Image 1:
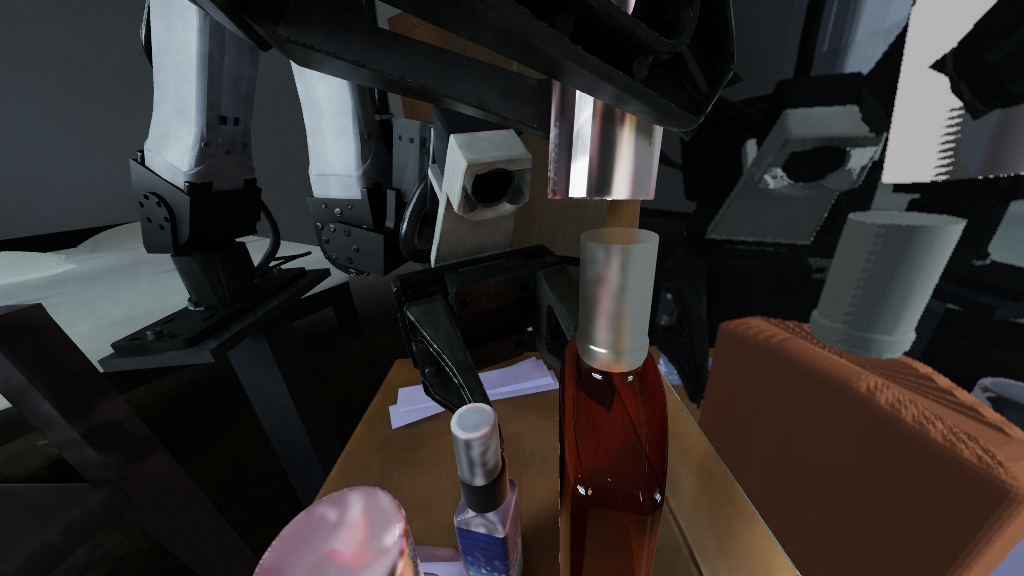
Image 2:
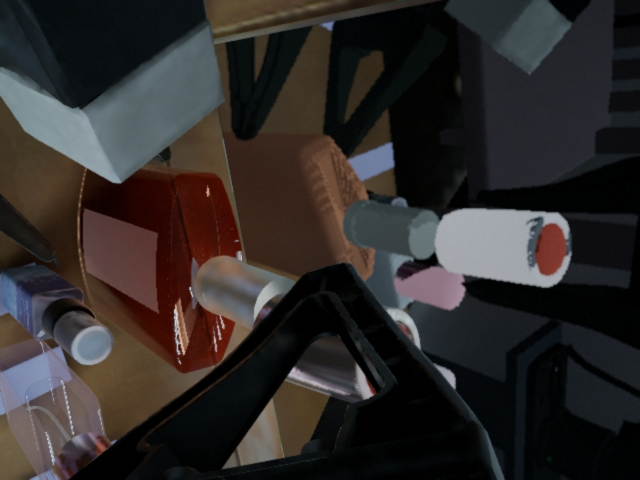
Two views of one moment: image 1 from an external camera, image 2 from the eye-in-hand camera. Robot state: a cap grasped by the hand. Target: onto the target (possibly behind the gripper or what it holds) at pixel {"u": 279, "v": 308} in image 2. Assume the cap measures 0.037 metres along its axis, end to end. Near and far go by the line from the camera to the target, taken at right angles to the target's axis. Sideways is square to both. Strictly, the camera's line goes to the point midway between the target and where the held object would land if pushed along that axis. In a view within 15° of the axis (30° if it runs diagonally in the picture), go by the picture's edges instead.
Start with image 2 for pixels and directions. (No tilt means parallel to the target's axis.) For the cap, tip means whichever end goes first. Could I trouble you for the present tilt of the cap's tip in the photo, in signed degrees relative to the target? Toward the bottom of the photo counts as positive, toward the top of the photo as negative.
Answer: +8.1°
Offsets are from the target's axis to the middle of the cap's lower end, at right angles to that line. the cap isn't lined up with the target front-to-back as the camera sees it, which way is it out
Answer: forward, toward the camera
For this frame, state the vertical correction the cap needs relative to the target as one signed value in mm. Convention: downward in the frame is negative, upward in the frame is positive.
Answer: +5.8 mm
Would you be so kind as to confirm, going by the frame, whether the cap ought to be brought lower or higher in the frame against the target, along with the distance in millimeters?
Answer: Higher, 5.8 mm
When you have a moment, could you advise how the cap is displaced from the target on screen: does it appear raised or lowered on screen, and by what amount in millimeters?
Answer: Lowered, 5.8 mm
